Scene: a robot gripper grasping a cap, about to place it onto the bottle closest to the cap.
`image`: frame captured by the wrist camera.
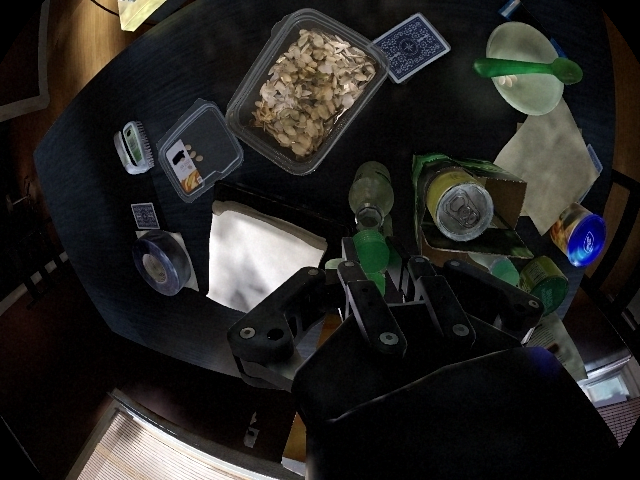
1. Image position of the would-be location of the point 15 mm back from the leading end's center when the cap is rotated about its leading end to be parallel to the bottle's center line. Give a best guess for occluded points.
[365, 256]
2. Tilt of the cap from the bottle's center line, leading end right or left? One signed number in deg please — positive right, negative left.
-13
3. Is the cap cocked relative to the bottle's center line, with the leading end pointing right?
no
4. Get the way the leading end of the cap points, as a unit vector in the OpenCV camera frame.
[-0.01, -0.46, 0.89]
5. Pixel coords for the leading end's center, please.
[366, 245]
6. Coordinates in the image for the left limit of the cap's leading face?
[349, 245]
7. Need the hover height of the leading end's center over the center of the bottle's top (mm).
30.9 mm
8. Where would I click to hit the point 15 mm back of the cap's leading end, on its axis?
[370, 256]
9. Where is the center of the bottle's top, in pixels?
[368, 226]
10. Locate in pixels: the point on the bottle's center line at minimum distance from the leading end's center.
[366, 244]
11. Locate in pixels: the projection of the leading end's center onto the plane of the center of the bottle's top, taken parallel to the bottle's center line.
[368, 226]
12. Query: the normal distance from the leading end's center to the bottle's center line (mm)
0.4 mm
